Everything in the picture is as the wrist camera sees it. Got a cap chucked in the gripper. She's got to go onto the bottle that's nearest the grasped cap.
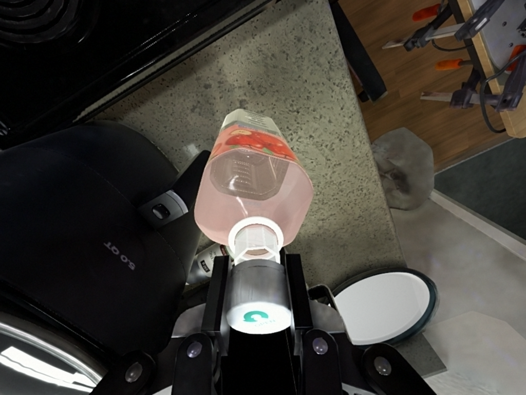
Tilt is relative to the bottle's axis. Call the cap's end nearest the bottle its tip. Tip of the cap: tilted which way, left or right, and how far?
4° to the right
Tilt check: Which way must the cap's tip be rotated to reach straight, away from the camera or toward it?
The tip must be rotated 11° away from the camera.
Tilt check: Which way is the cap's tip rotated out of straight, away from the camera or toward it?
The tip is rotated 11° toward the camera.
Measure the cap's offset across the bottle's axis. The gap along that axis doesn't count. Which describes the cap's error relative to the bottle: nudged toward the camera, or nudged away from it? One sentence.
It's nudged away from the camera.
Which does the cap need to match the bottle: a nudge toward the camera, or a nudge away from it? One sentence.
It needs a nudge toward the camera.
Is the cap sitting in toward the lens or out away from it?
out
